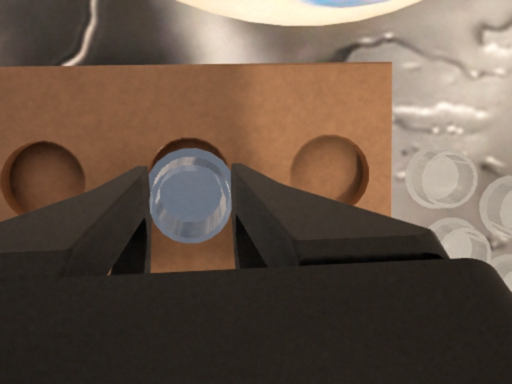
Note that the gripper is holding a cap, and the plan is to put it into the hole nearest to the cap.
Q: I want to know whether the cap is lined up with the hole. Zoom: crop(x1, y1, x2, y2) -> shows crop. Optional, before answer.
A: crop(100, 80, 270, 250)
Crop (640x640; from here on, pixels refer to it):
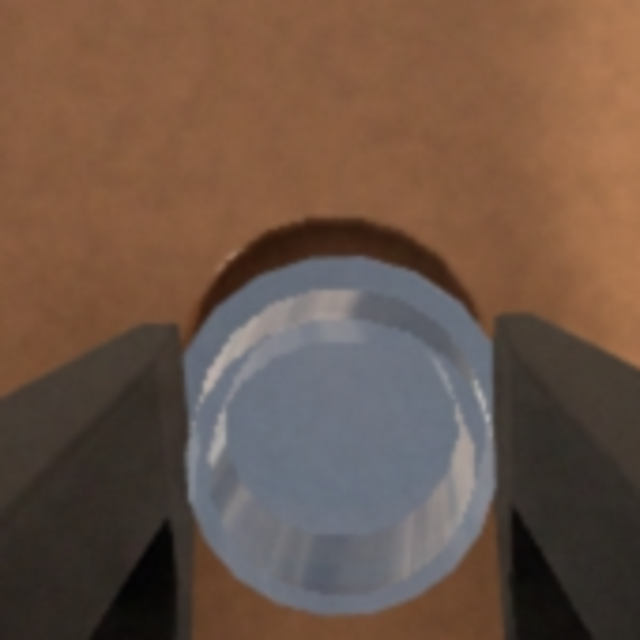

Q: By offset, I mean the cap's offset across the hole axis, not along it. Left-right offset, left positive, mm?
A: -2 mm

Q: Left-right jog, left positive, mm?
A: 2 mm

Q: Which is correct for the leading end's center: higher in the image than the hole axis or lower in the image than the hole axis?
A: Lower

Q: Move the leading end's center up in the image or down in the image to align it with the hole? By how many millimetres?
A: 1 mm up

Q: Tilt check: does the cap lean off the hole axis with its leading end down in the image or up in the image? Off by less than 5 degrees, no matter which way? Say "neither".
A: Up
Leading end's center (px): (342, 418)
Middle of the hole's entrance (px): (335, 371)
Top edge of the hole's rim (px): (333, 215)
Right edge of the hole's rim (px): (489, 370)
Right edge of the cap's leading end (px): (511, 416)
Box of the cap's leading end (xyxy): [172, 253, 509, 577]
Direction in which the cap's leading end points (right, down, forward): [-0.10, -0.25, 0.96]

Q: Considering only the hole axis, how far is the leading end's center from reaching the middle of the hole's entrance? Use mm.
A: Hard to tell when looking along the axis: roughly 20 to 39 mm. A side view would help.
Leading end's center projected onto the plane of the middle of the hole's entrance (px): (354, 379)
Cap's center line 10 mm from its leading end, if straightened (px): (337, 435)
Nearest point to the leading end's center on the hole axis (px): (318, 408)
